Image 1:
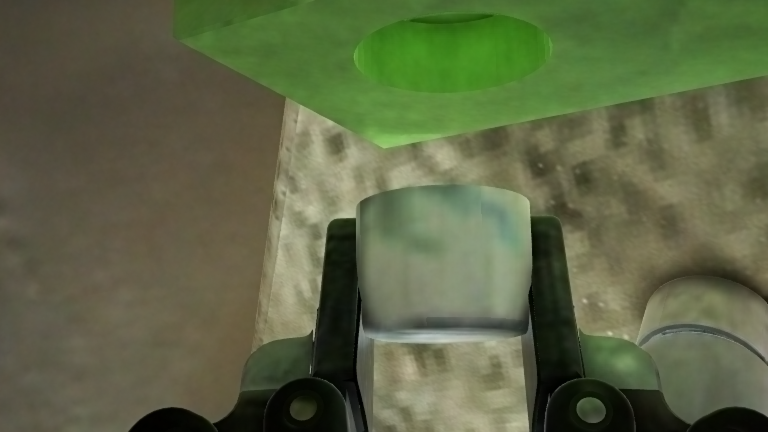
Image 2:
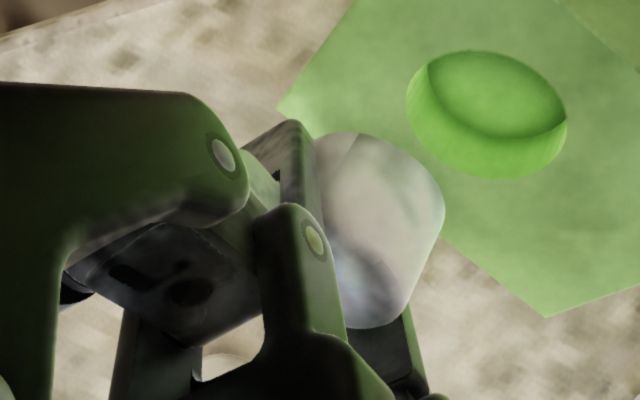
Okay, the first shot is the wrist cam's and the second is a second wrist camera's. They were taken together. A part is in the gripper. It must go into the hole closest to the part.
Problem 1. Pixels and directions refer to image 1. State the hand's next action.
Shift the part 2.7 mm to the right and 16.5 mm toward the viewer. Then push it straight in.
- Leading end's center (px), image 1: (442, 207)
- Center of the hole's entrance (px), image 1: (452, 56)
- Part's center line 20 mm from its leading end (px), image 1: (445, 320)
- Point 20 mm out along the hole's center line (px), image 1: (456, 173)
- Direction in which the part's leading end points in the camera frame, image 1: [-0.01, -0.97, 0.24]
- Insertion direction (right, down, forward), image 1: [-0.02, -0.97, 0.23]
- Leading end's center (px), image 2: (369, 193)
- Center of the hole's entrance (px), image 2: (482, 119)
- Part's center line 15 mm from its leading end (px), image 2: (338, 248)
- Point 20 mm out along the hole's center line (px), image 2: (450, 187)
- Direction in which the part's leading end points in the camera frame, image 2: [0.43, -0.69, 0.59]
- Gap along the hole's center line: 21.6 mm
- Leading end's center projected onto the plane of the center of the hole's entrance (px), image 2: (408, 124)
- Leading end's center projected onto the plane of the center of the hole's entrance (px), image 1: (438, 93)

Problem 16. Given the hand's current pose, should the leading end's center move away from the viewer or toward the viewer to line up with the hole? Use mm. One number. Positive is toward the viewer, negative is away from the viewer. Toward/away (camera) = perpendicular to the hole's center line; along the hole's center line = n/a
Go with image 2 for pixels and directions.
10.4

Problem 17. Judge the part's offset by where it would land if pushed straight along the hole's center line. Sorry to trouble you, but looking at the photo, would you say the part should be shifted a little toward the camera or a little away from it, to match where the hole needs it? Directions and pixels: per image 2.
toward
